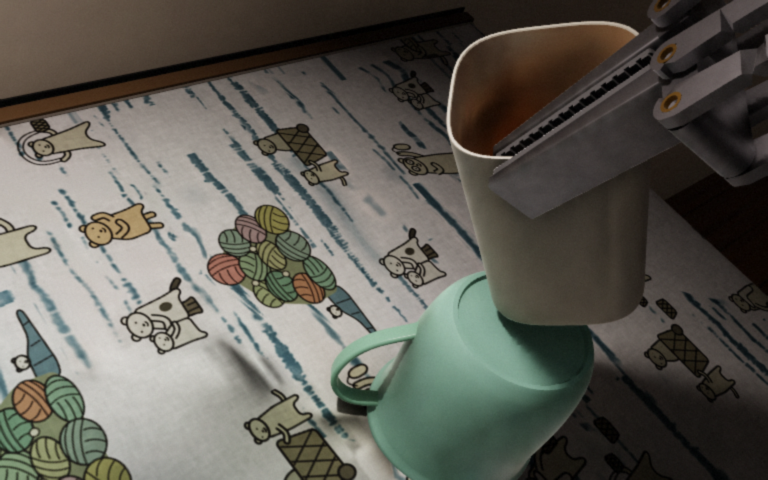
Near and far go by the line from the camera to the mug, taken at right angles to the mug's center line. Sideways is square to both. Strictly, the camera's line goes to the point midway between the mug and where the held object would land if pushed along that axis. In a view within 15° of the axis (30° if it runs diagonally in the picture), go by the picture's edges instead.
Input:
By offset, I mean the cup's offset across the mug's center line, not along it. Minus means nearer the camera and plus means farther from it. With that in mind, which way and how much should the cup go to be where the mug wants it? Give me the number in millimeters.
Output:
-24.4 mm

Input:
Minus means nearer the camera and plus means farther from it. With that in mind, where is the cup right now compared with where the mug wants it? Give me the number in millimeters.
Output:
+24.4 mm

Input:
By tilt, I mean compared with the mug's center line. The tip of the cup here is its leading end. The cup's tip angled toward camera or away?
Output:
away

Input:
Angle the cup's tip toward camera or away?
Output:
toward

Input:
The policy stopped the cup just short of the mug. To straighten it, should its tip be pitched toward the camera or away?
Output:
Its tip should be pitched toward the camera.

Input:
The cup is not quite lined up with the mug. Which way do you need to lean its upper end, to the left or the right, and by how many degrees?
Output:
To the right, 24°

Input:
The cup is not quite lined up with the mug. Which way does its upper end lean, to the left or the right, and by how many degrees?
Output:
To the left, 24°

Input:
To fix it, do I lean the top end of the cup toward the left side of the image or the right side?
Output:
Right side
